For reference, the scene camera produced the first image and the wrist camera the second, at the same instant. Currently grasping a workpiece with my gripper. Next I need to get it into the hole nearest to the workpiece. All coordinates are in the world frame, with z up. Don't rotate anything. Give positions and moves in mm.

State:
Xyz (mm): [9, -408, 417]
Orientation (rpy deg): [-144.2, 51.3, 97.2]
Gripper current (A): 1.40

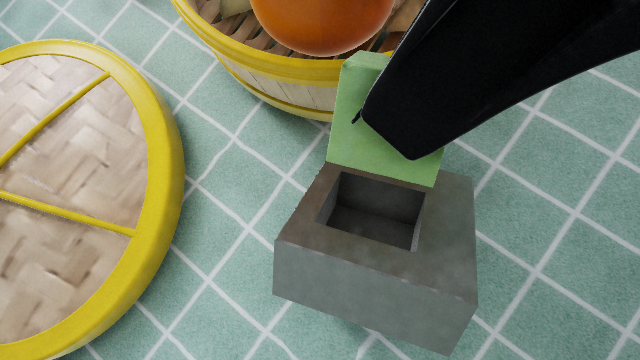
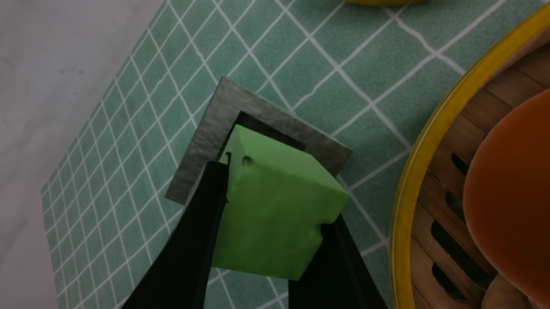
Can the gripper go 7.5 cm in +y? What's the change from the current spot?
[0, 75, 0]
